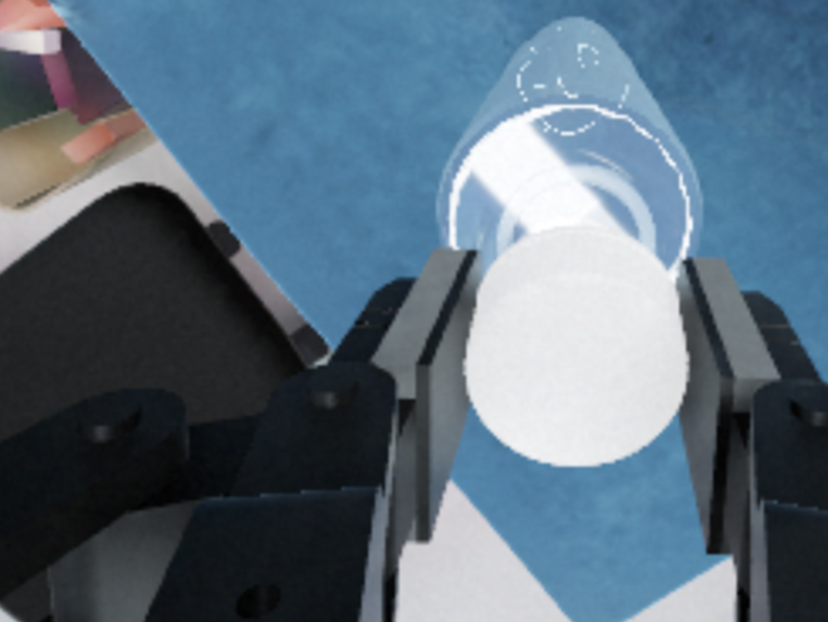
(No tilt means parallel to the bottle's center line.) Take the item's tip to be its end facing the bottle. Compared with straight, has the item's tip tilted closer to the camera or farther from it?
Closer to the camera.
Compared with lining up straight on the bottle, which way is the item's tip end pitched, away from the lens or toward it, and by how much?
Toward the lens, 5°
